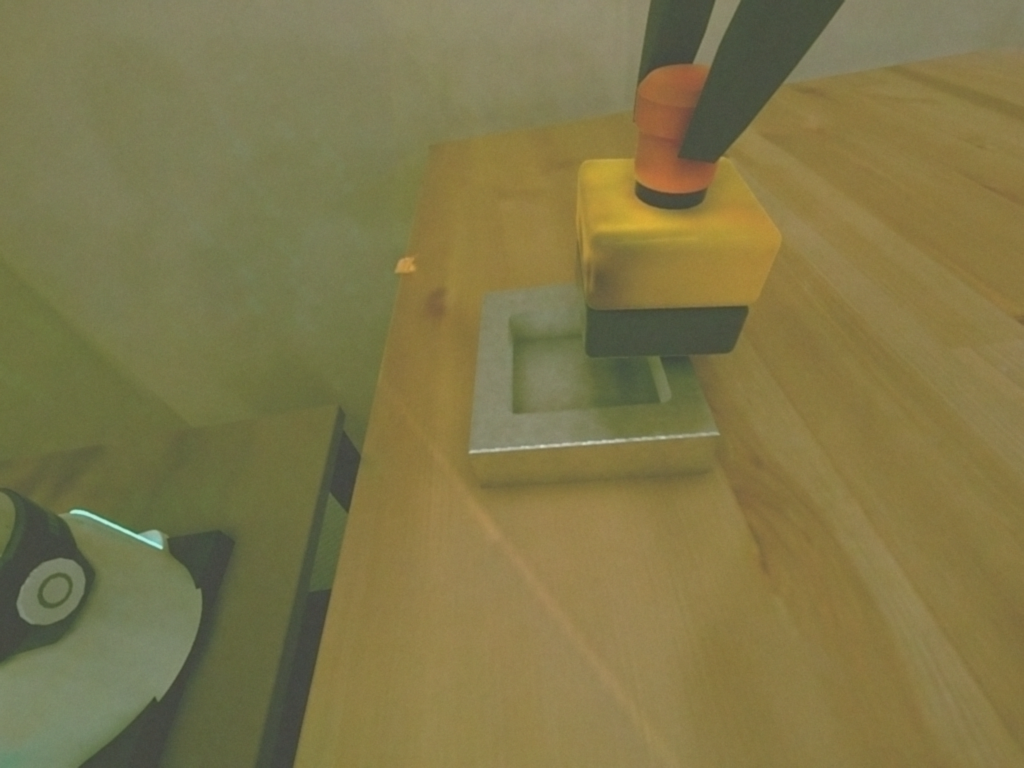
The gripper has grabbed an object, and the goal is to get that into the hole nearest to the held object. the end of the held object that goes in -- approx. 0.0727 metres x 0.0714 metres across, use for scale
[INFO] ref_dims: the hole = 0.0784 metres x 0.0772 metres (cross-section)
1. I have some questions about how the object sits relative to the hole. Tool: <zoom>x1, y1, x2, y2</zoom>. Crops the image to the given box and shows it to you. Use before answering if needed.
<zoom>430, 0, 1010, 580</zoom>
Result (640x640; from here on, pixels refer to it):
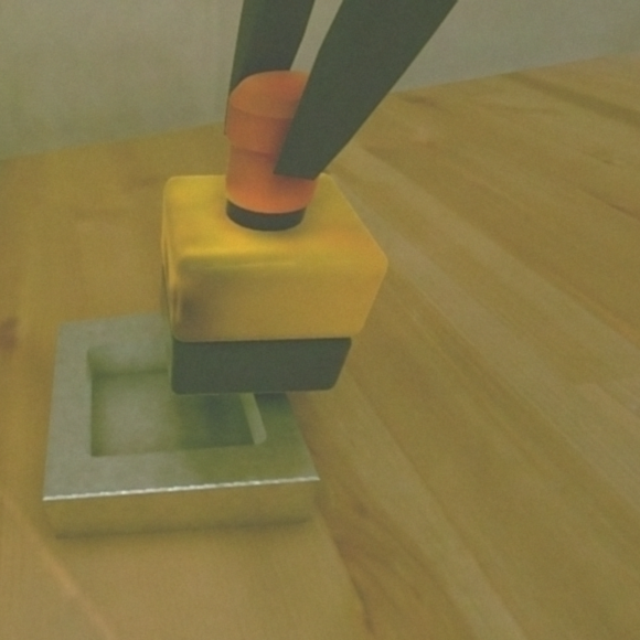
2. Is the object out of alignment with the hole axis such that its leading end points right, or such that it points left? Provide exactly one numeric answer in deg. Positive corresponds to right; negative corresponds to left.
-4
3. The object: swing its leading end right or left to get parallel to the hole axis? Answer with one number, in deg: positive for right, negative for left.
+4
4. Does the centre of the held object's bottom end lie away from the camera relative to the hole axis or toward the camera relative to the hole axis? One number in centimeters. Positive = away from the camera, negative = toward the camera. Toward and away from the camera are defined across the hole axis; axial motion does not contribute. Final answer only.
+2.55
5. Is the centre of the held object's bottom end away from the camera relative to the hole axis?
Yes
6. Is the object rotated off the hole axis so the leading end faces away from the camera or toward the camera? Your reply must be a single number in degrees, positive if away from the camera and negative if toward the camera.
+1
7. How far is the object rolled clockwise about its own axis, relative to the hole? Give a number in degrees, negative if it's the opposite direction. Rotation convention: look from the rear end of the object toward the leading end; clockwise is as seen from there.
+1
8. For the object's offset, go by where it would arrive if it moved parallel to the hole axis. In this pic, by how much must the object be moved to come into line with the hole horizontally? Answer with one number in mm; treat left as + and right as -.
+33.4 mm
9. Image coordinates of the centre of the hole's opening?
(165, 388)
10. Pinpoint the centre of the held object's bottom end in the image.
(238, 344)
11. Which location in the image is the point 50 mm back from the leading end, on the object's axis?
(256, 248)
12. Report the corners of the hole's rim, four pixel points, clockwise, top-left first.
(86, 346), (232, 331), (269, 443), (84, 458)
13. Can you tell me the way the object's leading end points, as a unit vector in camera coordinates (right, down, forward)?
[0.08, 0.67, 0.74]
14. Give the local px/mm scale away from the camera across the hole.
1.4
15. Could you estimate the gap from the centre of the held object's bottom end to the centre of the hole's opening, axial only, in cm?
0.64 cm
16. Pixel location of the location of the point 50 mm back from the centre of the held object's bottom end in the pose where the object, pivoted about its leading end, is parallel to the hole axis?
(248, 247)
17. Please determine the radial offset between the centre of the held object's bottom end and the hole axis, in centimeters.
4.20 cm
